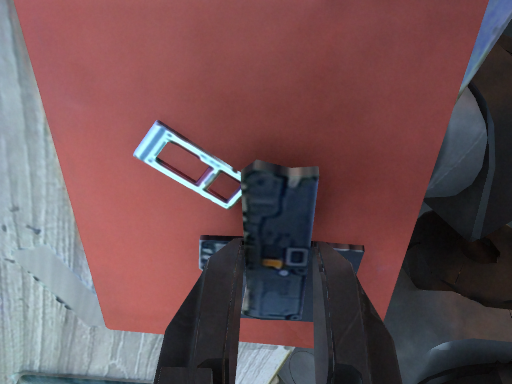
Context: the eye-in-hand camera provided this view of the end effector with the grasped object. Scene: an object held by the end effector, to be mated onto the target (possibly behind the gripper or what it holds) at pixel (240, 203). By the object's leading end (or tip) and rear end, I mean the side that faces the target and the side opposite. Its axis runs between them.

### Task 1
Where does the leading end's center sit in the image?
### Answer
[275, 247]

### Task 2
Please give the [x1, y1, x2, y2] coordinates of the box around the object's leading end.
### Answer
[241, 160, 316, 312]

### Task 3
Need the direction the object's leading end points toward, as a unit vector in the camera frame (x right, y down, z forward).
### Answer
[0.05, -0.64, 0.76]

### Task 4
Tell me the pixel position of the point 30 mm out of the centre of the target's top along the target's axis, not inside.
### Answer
[229, 274]

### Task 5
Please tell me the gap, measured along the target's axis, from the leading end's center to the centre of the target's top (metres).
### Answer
0.014

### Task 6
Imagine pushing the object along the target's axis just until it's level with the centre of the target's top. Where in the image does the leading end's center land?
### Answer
[277, 216]

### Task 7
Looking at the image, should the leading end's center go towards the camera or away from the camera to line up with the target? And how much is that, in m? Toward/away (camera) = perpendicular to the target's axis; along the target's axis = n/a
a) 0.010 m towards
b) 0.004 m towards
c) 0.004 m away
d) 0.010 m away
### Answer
b

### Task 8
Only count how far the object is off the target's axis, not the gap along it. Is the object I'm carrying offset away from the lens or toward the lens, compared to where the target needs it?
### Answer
It's offset away from the lens.

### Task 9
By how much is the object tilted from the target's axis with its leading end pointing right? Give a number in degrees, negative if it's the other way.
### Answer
-1.4

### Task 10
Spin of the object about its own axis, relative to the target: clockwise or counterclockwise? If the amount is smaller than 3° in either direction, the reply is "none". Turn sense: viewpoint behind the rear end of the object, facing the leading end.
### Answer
none
